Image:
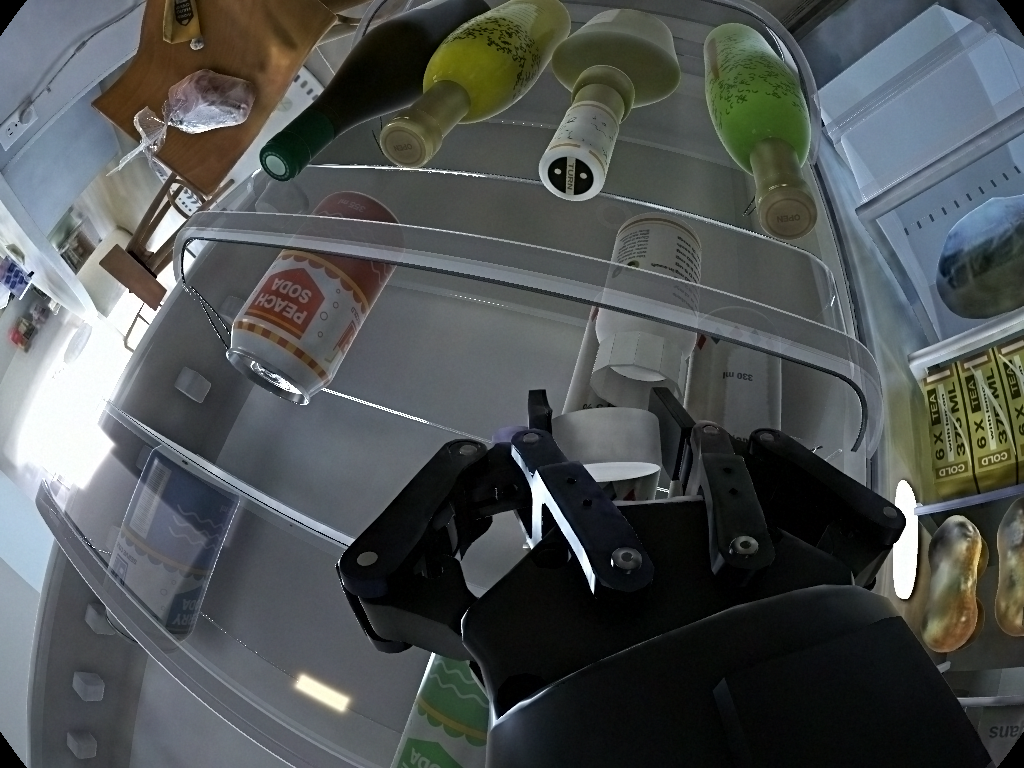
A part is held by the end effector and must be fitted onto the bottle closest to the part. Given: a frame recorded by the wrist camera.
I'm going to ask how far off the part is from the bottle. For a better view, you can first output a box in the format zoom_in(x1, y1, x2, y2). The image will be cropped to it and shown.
zoom_in(470, 260, 690, 480)
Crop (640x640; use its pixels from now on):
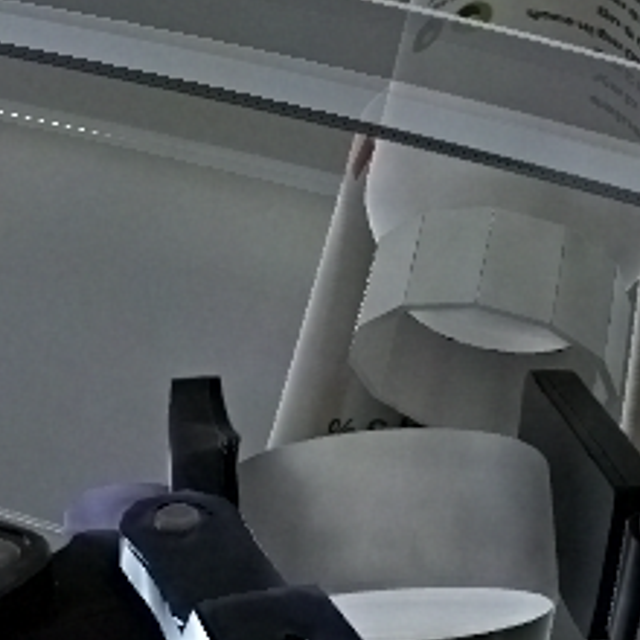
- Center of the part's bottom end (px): (381, 481)
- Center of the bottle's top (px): (481, 380)
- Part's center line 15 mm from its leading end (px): (388, 593)
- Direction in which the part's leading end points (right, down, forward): [0.00, -0.93, 0.37]
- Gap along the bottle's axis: 17.8 mm
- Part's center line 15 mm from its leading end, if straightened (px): (353, 587)
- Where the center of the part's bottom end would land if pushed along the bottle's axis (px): (410, 365)

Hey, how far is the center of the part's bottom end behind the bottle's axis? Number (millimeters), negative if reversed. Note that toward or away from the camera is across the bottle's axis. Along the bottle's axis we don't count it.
+0.3

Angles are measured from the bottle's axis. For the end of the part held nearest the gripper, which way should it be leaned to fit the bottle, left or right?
left

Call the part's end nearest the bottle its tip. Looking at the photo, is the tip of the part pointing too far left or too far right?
It's pointing too far left.

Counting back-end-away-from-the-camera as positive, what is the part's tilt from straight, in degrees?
6 degrees
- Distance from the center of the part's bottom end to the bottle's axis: 10.1 mm
